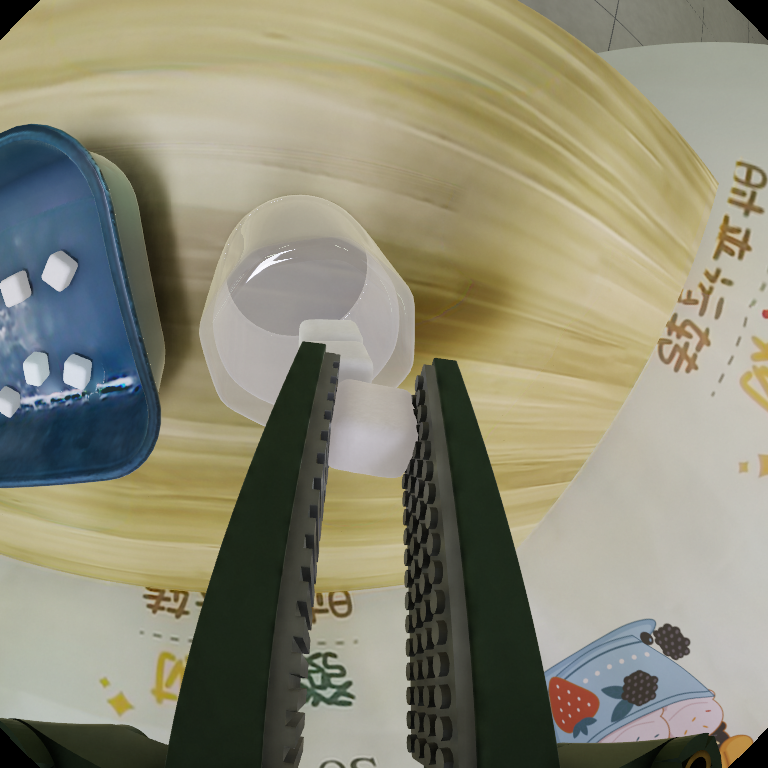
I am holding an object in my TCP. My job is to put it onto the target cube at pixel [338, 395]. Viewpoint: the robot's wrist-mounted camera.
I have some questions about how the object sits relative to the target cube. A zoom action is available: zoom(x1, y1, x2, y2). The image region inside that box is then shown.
zoom(280, 310, 500, 530)
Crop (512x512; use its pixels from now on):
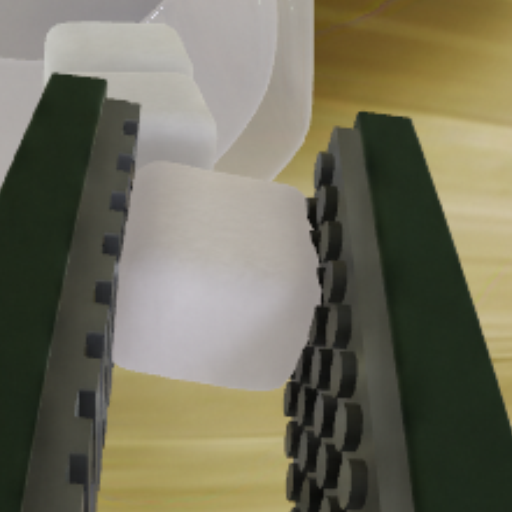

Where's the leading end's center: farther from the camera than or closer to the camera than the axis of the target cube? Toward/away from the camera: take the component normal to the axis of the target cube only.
farther

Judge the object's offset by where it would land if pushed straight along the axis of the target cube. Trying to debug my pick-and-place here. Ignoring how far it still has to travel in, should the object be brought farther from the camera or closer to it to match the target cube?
Closer

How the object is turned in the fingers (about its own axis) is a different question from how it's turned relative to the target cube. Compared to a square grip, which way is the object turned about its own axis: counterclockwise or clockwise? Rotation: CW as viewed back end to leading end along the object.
clockwise

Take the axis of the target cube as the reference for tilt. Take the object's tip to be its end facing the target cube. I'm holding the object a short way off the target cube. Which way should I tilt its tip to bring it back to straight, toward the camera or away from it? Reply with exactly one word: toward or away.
toward

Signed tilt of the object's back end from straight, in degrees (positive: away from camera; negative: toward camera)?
-4°

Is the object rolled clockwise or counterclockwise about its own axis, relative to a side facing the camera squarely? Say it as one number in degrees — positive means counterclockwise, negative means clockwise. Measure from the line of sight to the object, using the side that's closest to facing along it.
-11

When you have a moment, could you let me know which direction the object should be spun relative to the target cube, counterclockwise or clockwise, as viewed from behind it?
Counterclockwise

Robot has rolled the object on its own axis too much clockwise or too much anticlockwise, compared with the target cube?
clockwise

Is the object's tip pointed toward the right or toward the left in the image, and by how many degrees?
Toward the right, 14°

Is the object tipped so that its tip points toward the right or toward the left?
Its tip points toward the right.

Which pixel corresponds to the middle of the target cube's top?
(135, 198)

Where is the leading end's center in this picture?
(212, 217)

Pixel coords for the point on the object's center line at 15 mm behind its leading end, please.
(210, 330)

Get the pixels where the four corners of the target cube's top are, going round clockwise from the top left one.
(61, 130), (221, 129), (200, 257), (56, 263)

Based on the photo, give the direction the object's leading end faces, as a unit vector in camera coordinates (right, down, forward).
[-0.02, -0.55, 0.84]

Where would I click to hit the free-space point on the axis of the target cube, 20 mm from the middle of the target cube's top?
(179, 344)

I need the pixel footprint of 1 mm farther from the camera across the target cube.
8.5

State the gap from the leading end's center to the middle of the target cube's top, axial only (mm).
5 mm

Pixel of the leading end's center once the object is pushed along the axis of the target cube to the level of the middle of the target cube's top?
(201, 189)
